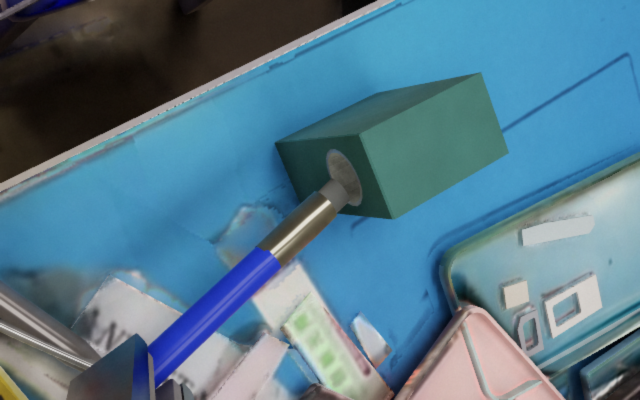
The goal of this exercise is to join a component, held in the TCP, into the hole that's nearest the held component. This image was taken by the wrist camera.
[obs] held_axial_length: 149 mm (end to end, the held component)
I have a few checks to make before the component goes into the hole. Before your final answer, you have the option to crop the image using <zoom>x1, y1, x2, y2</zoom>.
<zoom>230, 100, 400, 270</zoom>
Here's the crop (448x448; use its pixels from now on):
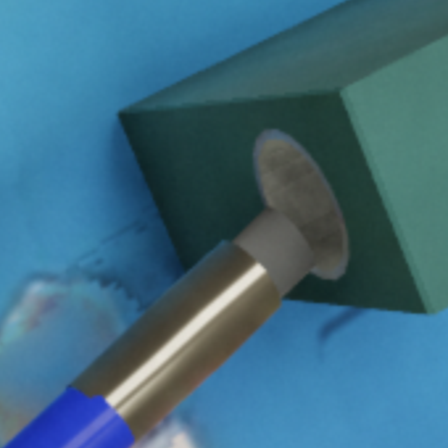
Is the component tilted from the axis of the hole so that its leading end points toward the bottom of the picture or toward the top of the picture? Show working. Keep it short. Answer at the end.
Leading end at (290, 237)
30 mm back along its center line: (82, 433)
If it were straight, that would be at (43, 371)
The difference has a component of 73.9 px toward the bottom of the picture
At about 10.26 px/mm, that's 73.9 / 10.26 = 7.2 mm
Its rear end leans asin(7.2 / 30) = 14° that way, so its leading end points toward the top of the picture
=> Up
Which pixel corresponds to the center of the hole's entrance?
(300, 205)
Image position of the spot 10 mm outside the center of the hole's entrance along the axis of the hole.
(222, 246)
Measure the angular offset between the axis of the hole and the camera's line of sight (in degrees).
64°
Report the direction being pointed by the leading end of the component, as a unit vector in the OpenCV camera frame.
[0.69, -0.64, 0.33]
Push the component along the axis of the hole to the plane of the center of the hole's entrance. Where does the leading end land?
(313, 225)
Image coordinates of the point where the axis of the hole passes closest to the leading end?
(277, 217)
